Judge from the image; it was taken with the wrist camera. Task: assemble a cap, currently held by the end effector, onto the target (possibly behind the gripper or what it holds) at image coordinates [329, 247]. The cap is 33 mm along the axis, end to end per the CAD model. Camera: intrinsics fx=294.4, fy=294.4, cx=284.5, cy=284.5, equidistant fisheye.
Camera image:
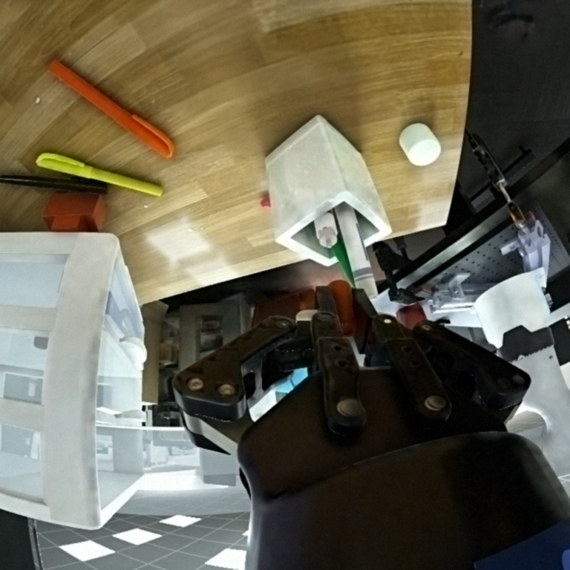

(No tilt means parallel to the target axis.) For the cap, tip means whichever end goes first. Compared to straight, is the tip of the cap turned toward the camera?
No

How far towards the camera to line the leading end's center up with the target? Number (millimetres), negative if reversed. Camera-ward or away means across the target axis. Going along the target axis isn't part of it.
-0.3

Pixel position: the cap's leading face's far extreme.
(340, 299)

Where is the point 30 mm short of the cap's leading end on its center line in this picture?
(344, 325)

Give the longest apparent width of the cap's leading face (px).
26 px

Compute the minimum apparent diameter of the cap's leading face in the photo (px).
20 px

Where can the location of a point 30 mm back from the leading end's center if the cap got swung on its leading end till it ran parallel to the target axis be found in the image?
(347, 337)

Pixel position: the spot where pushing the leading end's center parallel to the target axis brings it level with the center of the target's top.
(329, 246)

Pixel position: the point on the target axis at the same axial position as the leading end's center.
(339, 290)

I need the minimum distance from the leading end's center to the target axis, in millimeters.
0.5 mm
